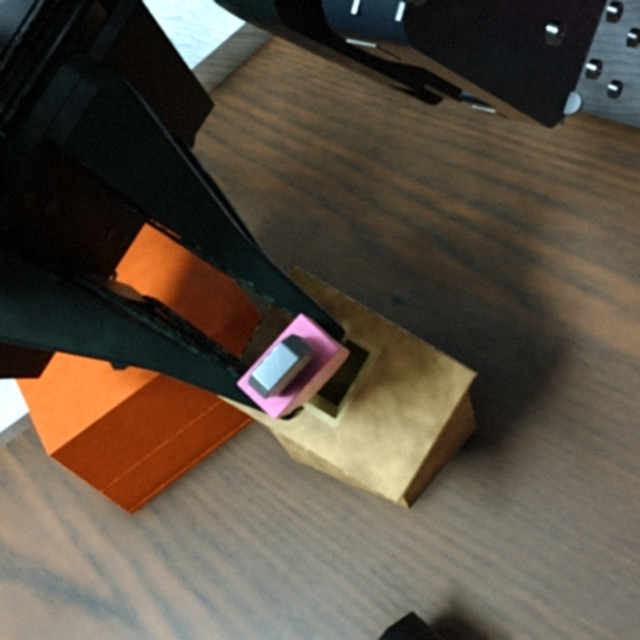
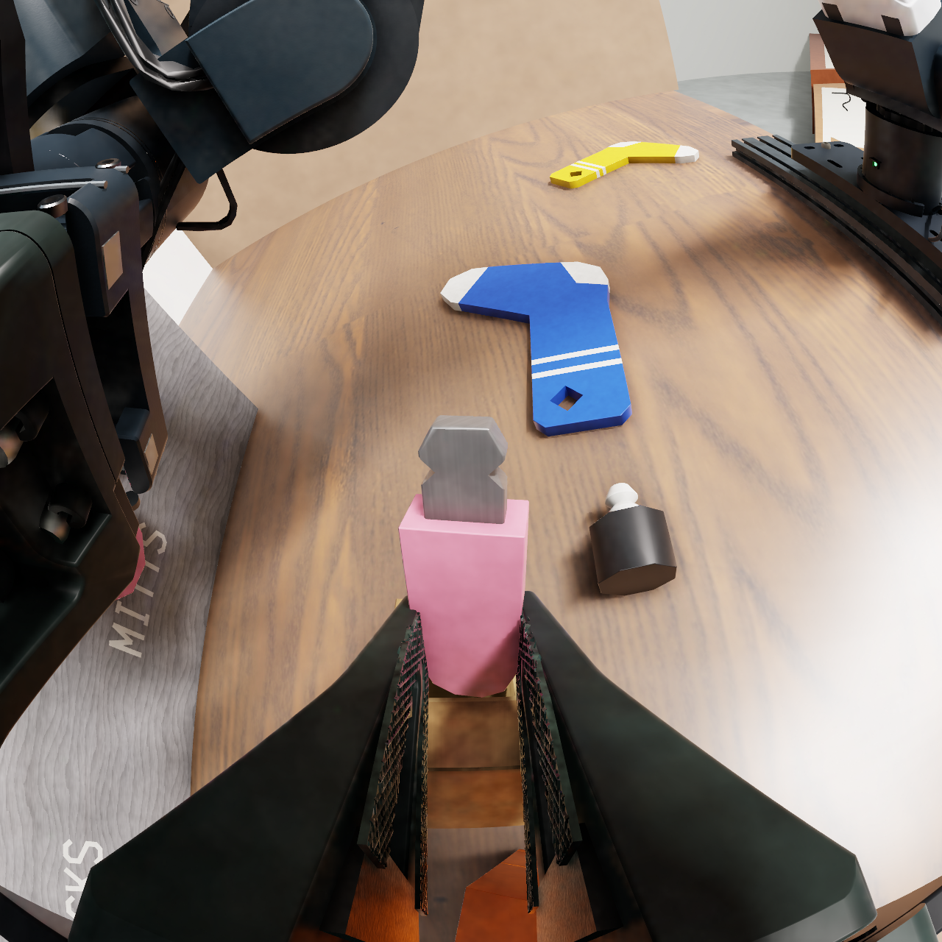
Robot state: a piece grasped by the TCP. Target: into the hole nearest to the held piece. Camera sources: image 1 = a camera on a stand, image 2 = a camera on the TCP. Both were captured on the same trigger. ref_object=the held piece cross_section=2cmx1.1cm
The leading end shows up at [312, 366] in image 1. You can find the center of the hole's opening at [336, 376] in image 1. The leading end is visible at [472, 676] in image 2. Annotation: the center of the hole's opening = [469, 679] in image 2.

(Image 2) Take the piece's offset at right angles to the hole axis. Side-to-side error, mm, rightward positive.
0.7 mm
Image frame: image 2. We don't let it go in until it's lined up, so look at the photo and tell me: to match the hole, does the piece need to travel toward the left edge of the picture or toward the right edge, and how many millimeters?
Toward the left edge, 0.7 mm
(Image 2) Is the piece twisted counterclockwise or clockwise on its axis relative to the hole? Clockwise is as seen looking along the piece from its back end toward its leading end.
clockwise
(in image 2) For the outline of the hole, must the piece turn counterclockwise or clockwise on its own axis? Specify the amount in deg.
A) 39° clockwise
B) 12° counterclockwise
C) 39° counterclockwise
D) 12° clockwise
B
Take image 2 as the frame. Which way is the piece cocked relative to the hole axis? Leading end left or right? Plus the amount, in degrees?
right, 3°
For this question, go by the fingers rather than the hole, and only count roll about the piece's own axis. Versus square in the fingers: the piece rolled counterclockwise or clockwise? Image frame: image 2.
clockwise
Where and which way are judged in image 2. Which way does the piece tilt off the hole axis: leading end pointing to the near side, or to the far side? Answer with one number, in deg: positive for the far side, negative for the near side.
+6
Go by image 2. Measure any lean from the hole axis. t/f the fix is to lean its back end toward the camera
false
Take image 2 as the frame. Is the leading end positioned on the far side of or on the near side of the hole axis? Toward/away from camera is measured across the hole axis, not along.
near side
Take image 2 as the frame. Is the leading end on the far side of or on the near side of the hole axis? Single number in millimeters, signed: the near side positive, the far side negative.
+7.0
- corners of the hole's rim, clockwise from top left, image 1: [336, 332], [374, 354], [335, 419], [298, 397]
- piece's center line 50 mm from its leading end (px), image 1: [282, 366]
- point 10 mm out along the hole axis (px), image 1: [335, 380]
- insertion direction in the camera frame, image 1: [0.06, -0.03, 1.00]
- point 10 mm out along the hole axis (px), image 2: [470, 650]
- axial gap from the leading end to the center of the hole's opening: 8.5 mm
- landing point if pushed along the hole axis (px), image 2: [471, 700]
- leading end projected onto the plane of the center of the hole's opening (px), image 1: [314, 363]
